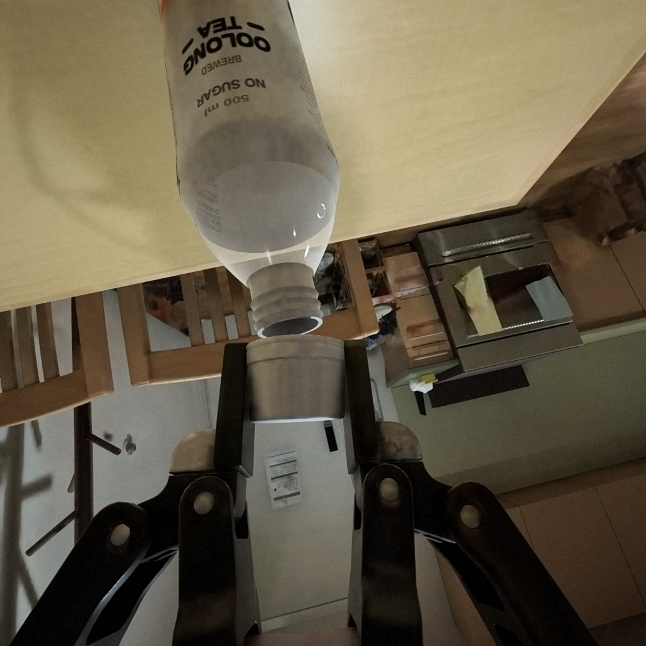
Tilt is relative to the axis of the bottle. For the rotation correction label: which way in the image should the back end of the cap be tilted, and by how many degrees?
Right, 9.7°

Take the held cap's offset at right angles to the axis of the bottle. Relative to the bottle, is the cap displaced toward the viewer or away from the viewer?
Toward the viewer

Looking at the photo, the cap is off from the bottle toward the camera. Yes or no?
Yes

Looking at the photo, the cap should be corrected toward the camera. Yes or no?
No
